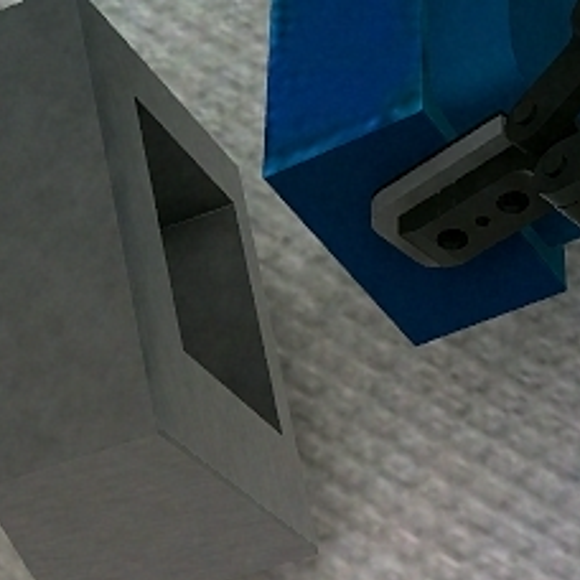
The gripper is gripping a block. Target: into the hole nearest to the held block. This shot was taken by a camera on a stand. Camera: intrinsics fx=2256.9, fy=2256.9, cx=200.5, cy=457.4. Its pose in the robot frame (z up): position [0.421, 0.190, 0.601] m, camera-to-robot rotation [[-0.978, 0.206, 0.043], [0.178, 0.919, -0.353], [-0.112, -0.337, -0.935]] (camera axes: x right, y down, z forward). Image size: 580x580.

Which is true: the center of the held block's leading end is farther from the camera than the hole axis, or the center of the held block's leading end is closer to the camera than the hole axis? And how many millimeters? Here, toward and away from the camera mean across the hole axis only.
Hard to tell from this view: somewhere between 24.0 mm closer and 13.0 mm closer. A closer look or another angle would help.

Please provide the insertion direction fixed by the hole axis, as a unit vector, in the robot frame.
[0.97, 0.00, -0.26]

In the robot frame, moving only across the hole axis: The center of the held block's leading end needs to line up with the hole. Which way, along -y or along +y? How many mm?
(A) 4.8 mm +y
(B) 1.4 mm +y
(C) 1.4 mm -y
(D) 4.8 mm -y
A

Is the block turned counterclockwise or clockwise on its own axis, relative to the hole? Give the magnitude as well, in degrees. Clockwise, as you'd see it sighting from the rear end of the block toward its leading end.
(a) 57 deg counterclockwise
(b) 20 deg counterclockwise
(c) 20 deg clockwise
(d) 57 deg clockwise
c

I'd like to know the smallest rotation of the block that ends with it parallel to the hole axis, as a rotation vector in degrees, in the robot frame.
[1, -12, 2]

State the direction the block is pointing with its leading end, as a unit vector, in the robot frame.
[0.89, -0.04, -0.45]

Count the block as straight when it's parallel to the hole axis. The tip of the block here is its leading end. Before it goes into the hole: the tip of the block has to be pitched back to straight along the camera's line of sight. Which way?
Toward the lens

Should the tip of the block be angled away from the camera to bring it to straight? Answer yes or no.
no

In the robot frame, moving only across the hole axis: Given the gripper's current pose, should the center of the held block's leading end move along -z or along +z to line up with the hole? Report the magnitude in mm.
-z, 20.4 mm

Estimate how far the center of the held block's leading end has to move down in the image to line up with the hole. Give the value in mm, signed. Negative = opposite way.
13.8

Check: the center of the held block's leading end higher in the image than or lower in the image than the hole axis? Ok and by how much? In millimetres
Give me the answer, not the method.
higher, 13.8 mm

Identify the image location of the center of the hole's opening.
(210, 271)

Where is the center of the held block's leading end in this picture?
(343, 161)

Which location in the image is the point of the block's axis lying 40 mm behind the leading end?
(503, 94)

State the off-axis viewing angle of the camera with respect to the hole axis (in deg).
75 deg

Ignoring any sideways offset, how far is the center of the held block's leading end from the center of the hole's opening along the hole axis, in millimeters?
41.6 mm

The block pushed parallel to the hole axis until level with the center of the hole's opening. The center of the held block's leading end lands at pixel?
(174, 220)

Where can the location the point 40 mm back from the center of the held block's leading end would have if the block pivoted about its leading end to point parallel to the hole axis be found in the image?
(514, 102)
